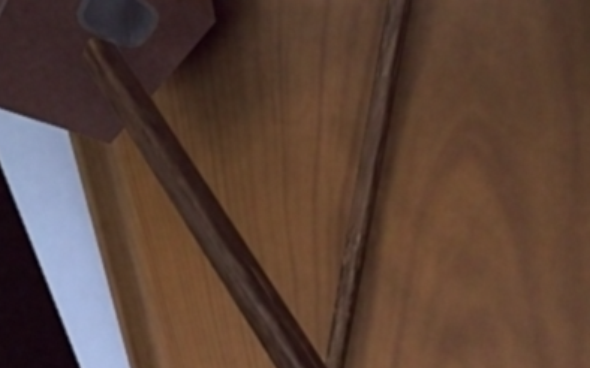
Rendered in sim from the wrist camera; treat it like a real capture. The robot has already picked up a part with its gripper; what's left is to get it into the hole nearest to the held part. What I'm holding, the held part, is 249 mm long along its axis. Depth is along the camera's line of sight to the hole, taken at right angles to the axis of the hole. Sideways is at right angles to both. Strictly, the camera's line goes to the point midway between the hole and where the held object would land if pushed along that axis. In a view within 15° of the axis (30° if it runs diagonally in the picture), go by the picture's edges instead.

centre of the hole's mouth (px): [118, 17]
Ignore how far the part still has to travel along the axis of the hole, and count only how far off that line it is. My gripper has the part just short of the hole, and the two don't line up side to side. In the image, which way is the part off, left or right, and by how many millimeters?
Left, 4.1 mm
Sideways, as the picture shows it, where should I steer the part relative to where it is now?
Further right
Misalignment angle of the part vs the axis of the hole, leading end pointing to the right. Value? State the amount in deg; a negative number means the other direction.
-20.3
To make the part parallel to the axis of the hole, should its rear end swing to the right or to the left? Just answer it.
left
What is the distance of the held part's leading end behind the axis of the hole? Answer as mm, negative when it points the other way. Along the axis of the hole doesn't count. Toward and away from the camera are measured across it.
-1.8
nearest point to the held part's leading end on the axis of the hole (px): [123, 60]
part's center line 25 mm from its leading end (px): [160, 148]
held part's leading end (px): [98, 50]
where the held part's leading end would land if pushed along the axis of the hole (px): [95, 6]
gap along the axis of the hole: 11.0 mm
